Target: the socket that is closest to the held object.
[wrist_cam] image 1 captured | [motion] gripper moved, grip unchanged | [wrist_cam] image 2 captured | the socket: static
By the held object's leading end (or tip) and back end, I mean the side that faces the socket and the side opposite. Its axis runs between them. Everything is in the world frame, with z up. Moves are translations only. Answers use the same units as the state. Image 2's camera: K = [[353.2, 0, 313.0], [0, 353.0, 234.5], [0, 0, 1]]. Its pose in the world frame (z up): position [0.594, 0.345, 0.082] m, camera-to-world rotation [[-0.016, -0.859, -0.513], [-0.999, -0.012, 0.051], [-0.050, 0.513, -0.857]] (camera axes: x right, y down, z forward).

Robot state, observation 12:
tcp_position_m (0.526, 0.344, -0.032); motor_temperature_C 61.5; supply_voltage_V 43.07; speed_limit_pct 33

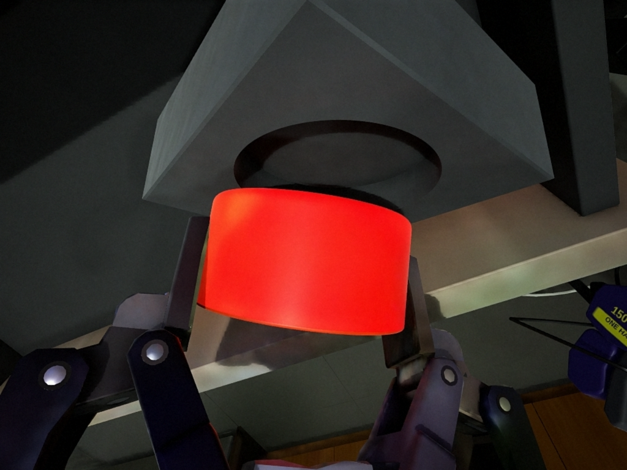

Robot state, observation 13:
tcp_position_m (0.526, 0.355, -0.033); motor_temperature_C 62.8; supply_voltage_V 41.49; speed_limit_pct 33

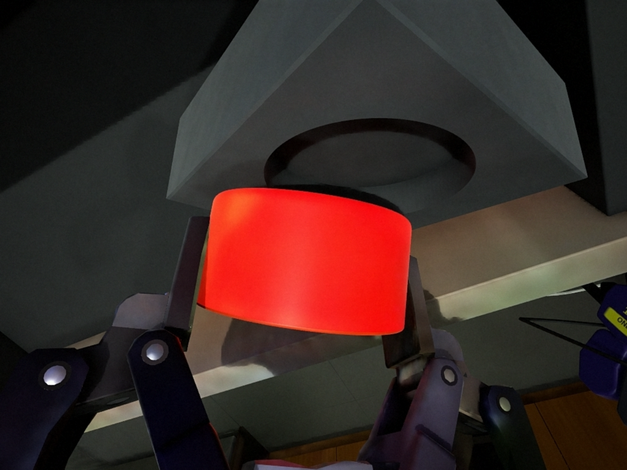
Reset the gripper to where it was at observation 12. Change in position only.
(0.000, -0.011, 0.001)
